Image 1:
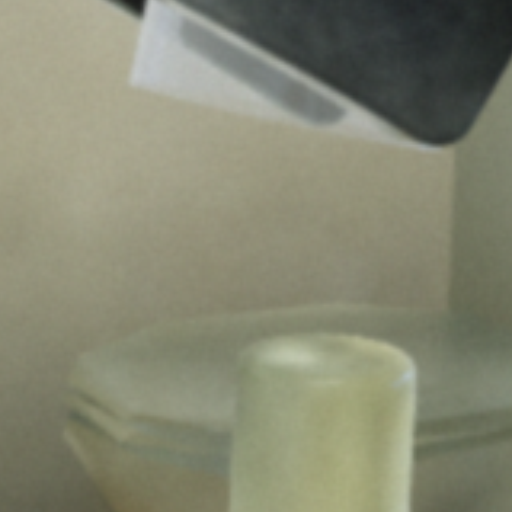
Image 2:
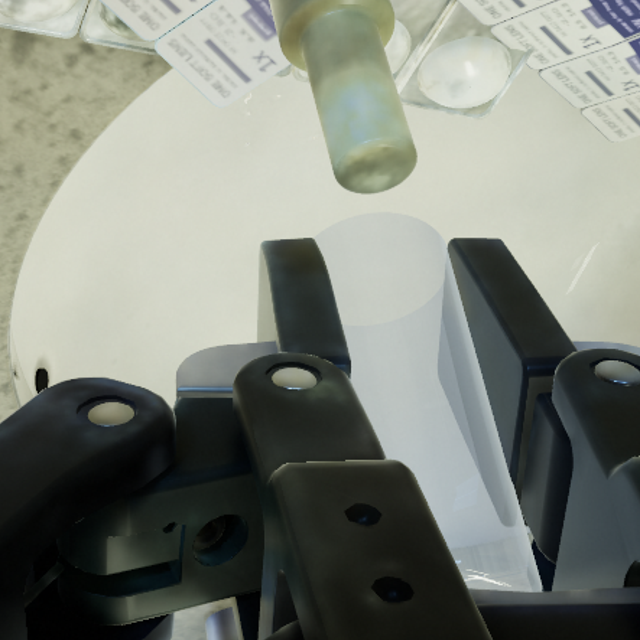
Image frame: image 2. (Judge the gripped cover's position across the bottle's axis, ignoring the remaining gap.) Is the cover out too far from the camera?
Yes
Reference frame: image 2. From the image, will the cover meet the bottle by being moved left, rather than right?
No
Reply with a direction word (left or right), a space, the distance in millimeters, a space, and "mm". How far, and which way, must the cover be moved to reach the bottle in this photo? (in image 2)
right 4 mm
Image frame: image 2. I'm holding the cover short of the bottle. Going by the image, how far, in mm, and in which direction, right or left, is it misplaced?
4 mm, left
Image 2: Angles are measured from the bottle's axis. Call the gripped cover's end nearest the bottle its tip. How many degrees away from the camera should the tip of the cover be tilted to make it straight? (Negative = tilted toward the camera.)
-11°
